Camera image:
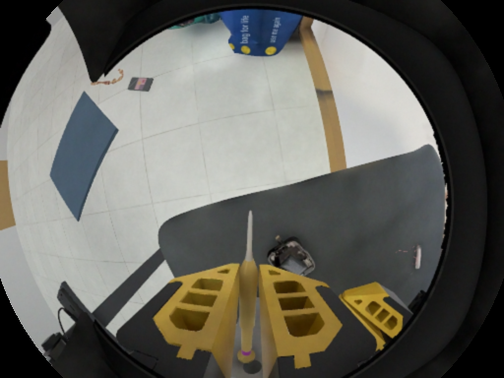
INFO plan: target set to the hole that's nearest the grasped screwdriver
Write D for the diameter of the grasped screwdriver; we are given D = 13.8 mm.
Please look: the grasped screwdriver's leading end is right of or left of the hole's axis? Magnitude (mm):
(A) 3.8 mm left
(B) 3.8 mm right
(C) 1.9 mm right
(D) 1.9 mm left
D
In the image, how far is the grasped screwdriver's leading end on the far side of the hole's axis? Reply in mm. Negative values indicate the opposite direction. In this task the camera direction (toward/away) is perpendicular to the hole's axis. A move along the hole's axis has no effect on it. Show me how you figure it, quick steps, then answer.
Leading end at [246, 356], hole at [252, 366]
Gap along the axis ≈ 3.4 mm
Pushed straight in, it lands at [246, 358]
Its miss has a component of 9.4 px away from the camera
Scale that way ≈ 0.95 px/mm
Offset = 9.4 / 0.95 = 9.9 mm
Answer: 9.9
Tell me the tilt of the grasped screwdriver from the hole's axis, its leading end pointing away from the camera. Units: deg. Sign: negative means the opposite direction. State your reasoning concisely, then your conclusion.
Leading end at [246, 356]
50 mm back along its center line: [247, 323]
If it were straight, that would be at [233, 320]
The difference has a component of 5.9 px towards the camera
At about 1.06 px/mm, that's 5.9 / 1.06 = 5.6 mm
Its tail end leans asin(5.6 / 50) = 6° that way, so its leading end points away from the camera
Answer: 6
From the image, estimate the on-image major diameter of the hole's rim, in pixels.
19 px
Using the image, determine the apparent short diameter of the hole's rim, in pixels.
14 px
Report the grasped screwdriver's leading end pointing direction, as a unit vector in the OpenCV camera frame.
[-0.03, 0.98, 0.19]
